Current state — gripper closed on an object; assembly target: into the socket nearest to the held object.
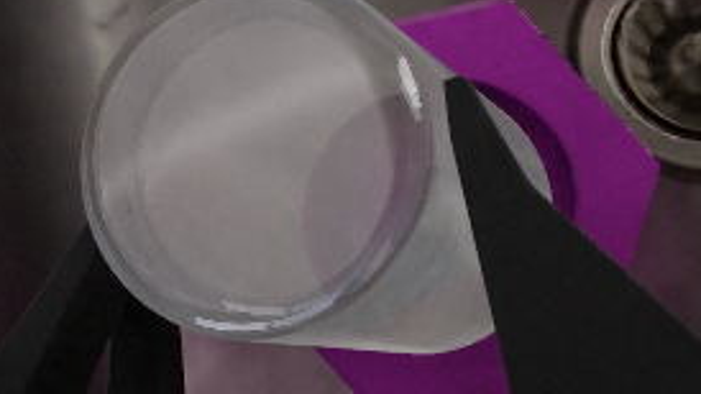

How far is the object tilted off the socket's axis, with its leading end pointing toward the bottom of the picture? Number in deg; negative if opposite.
17.0
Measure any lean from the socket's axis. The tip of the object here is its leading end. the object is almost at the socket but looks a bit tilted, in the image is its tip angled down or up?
its tip is angled down.
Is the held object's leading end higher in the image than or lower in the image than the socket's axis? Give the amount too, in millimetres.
Higher, 2 mm
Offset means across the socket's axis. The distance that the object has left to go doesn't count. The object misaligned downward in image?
No
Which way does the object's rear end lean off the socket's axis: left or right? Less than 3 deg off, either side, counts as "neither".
Left
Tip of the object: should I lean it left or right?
Left.
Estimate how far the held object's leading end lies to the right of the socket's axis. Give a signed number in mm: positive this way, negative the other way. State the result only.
-5
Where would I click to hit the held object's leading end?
x=423, y=213
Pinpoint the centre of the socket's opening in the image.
x=445, y=212
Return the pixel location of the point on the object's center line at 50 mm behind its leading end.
x=383, y=203
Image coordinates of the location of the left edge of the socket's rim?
x=310, y=210
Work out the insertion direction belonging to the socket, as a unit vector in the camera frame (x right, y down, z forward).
[0.03, 0.00, 1.00]
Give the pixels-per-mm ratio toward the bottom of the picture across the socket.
4.0
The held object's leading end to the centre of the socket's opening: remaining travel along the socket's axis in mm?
Hard to tell from nearly end-on: probably 0 to 26 mm. A look from the side would help.
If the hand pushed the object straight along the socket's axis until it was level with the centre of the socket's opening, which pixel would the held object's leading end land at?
x=424, y=203
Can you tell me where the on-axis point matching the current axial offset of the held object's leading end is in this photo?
x=444, y=222
